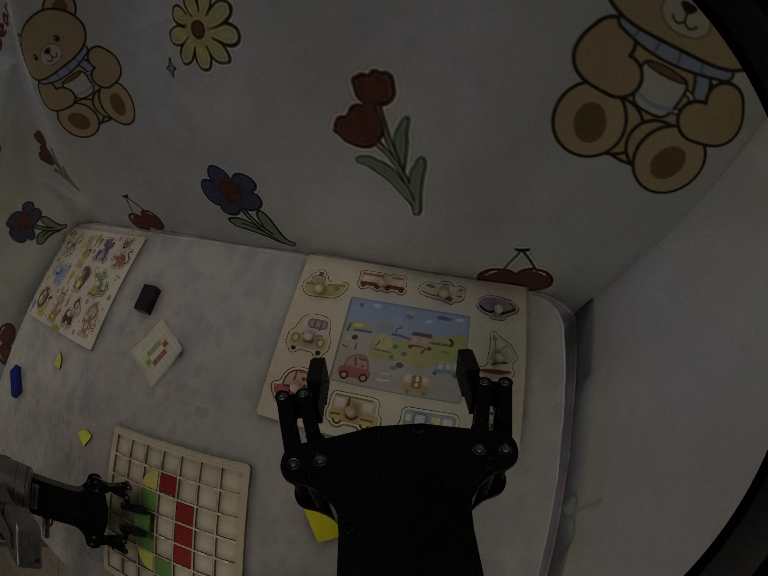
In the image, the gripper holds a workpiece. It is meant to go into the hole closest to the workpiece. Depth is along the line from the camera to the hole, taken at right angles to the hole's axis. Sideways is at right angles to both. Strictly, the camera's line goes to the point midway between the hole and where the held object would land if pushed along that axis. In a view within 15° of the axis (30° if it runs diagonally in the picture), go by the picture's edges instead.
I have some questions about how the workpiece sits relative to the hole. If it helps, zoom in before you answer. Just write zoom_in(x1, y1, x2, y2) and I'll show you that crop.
zoom_in(90, 476, 190, 576)
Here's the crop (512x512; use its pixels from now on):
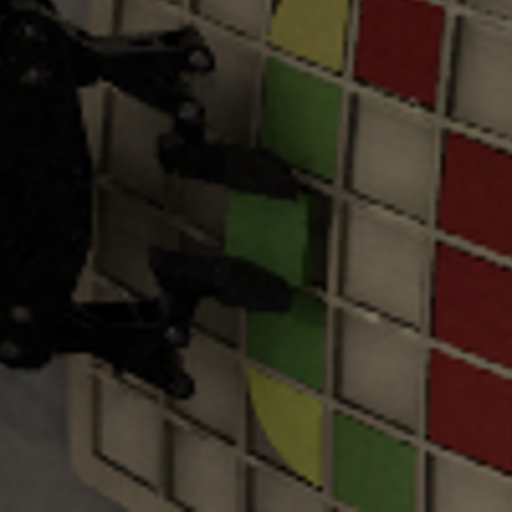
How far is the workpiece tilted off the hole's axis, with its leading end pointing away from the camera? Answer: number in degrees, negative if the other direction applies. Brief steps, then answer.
If it were straight, the workpiece would be seen about 43° from end-on
It's seen about 42° from end-on
Its rear end leans 43 - 42 = 1° closer to the camera, so its leading end points farther from the camera
Answer: 1
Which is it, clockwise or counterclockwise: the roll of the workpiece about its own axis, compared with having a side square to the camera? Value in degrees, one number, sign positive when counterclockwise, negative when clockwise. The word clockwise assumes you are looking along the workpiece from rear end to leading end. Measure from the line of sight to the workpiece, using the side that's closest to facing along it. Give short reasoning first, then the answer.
Across its leading end, its midline runs from [271, 270] to [278, 177]
Square to the camera, that would run from [288, 274] to [261, 174]
So it's rolled about 26° clockwise
Answer: -26
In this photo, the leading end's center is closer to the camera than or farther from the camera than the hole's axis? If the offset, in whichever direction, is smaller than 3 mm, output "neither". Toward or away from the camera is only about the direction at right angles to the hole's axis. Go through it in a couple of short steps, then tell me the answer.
Leading end at [274, 224], hole at [290, 226]
Gap along the axis ≈ 7.4 mm
Pushed straight in, it lands at [293, 222]
Its miss has a component of 4.0 px closer to the camera
Scale that way ≈ 2.74 px/mm
Offset = 4.0 / 2.74 = 1.5 mm
Answer: neither
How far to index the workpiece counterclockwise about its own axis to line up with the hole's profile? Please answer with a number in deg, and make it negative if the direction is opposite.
0
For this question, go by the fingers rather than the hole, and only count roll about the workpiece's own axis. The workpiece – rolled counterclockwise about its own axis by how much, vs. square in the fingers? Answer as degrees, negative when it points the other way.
0
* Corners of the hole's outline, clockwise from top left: [255, 161], [333, 196], [327, 292], [249, 255]
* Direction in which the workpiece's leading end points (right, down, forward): [0.01, 0.49, 0.87]
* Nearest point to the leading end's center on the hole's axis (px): [271, 228]
